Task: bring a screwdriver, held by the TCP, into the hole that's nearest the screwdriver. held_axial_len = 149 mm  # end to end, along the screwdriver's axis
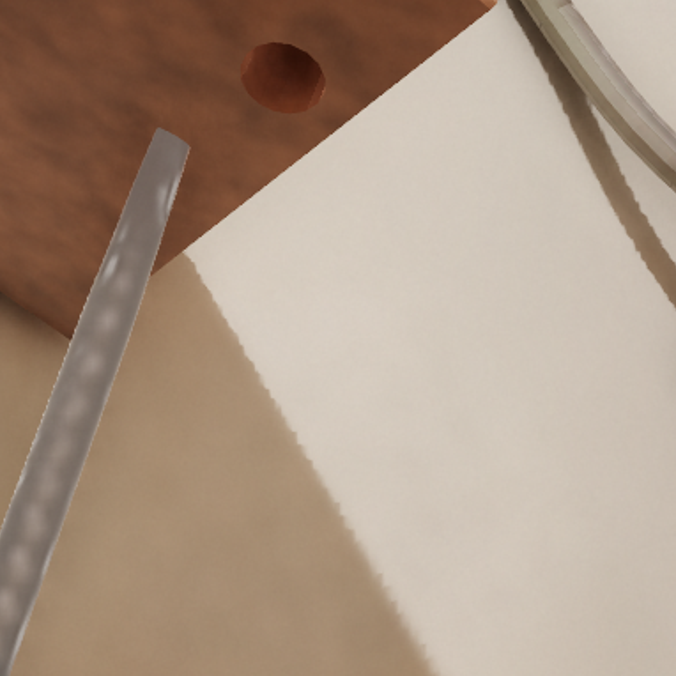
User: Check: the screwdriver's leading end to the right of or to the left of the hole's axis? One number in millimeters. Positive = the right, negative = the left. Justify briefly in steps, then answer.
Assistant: Leading end at (173, 137), hole at (282, 78)
Gap along the axis ≈ 9.2 mm
Pushed straight in, it lands at (201, 75)
Its miss has a component of 75.5 px to the left
Scale that way ≈ 9.69 px/mm
Offset = 75.5 / 9.69 = 7.8 mm
=> -7.8

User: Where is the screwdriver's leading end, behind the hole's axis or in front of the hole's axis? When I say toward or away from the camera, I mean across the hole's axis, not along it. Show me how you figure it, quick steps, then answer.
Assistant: Leading end at (173, 137), hole at (282, 78)
Gap along the axis ≈ 9.2 mm
Pushed straight in, it lands at (201, 75)
Its miss has a component of 29.6 px away from the viewer
Scale that way ≈ 7.55 px/mm
Offset = 29.6 / 7.55 = 3.9 mm
=> Behind

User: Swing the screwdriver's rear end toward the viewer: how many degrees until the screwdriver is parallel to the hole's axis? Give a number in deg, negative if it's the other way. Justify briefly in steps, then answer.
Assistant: If it were straight, the screwdriver would be seen about 47° from end-on
It's seen about 47° from end-on
Its rear end leans 47 - 47 = 0°
=> 0

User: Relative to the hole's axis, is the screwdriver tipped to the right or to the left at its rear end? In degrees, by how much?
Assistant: 3° right
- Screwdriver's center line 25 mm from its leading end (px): (103, 330)
